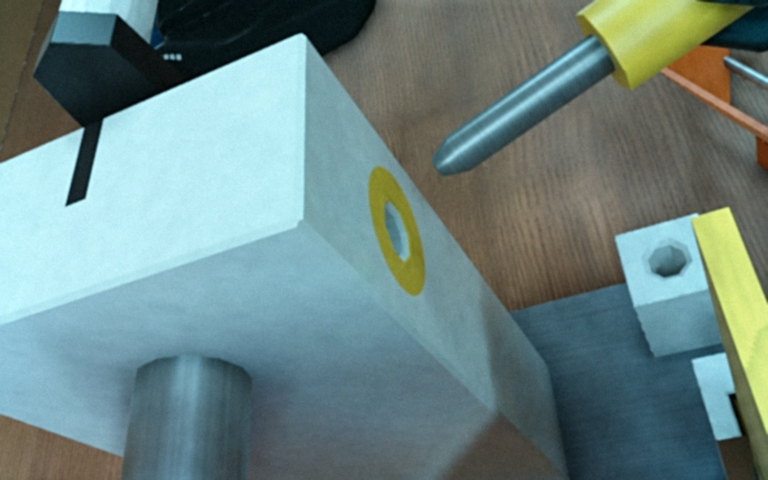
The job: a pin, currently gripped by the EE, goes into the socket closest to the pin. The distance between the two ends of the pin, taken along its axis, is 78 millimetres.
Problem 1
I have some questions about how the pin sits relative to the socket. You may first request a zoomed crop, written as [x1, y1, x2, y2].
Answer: [300, 50, 560, 310]
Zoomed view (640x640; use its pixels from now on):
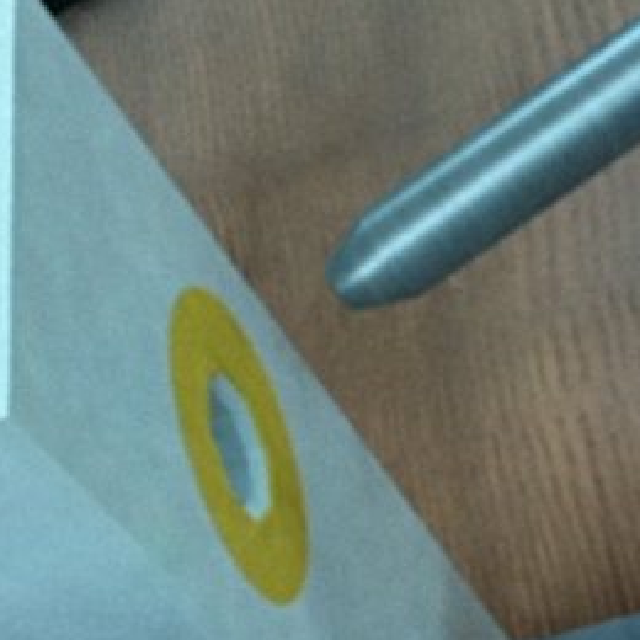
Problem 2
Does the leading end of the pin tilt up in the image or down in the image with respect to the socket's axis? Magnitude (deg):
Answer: Down, 16 degrees
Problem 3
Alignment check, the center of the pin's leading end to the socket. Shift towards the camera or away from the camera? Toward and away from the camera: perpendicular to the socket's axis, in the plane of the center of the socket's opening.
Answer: Towards
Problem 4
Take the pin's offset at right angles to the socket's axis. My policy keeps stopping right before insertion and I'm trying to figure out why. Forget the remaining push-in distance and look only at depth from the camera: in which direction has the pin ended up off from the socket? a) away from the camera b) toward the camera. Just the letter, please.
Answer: a
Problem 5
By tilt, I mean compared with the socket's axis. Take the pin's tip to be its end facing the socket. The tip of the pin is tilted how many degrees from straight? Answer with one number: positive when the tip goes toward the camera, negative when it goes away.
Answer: +6°
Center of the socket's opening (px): (242,445)
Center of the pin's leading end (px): (336,292)
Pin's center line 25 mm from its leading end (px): (613,98)
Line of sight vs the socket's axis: 72 degrees
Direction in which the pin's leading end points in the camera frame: [-0.80, 0.55, 0.22]
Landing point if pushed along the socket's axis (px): (215,333)
